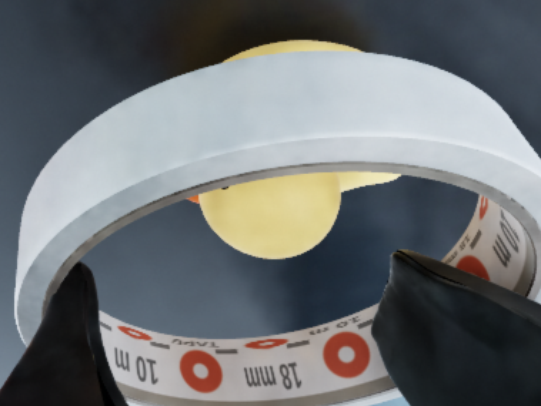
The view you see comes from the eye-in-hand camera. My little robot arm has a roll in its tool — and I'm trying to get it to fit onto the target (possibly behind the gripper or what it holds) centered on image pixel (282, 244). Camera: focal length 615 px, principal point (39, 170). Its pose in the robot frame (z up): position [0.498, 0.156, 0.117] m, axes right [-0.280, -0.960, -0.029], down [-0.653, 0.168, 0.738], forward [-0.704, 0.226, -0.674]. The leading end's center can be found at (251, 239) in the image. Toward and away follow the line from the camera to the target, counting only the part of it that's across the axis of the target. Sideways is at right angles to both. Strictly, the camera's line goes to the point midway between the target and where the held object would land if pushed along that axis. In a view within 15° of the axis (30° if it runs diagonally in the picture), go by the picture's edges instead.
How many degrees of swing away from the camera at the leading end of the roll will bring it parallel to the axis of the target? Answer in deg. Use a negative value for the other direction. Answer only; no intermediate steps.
-1.2

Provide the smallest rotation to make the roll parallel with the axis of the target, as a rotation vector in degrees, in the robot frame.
[0, -1, 0]

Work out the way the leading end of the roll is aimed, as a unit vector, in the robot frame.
[-0.02, 0.00, -1.00]

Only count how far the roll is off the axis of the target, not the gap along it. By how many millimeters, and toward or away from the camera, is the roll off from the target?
7.4 mm toward the camera.

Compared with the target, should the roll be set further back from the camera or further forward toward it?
Further back

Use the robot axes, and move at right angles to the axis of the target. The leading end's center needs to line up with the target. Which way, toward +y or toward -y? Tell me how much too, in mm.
-y, 6.2 mm

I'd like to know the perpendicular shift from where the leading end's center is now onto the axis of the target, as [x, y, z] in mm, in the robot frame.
[-6.7, -6.2, 0.0]

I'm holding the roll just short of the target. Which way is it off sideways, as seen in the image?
Left.
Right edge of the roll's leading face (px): (522, 182)
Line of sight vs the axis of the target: 56.5°
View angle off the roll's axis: 54.4°
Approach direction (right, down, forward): [0.03, -0.74, 0.67]
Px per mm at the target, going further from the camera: 2.8
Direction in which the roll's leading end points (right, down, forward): [0.03, -0.72, 0.69]
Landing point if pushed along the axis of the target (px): (249, 229)
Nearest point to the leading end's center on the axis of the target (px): (285, 254)
